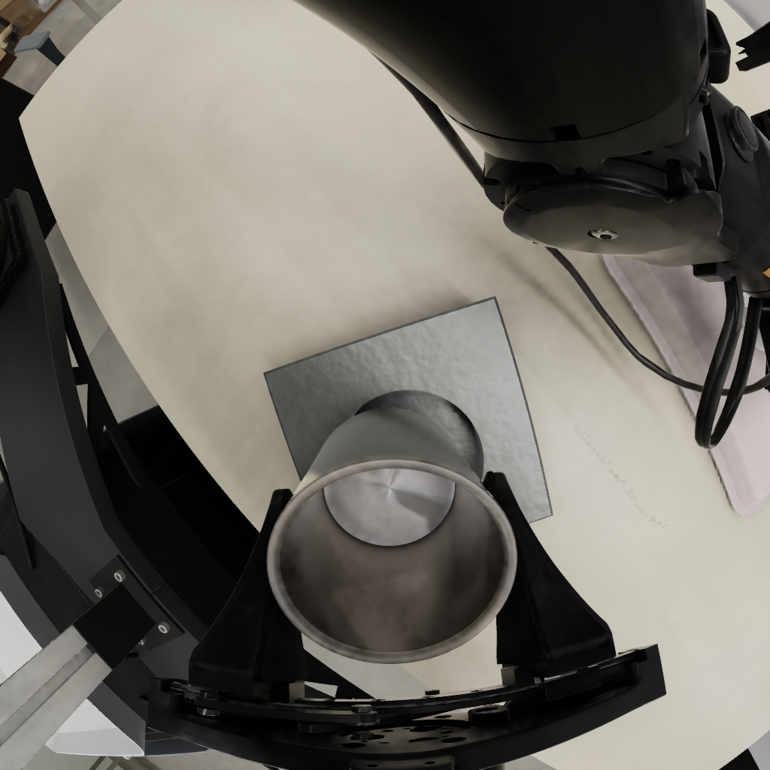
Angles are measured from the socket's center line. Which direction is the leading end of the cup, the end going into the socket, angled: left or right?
left
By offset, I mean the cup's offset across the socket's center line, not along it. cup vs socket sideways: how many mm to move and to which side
7 mm, right
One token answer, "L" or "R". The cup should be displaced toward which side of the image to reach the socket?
R
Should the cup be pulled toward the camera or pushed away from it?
pulled
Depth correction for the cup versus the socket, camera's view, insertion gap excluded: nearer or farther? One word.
nearer
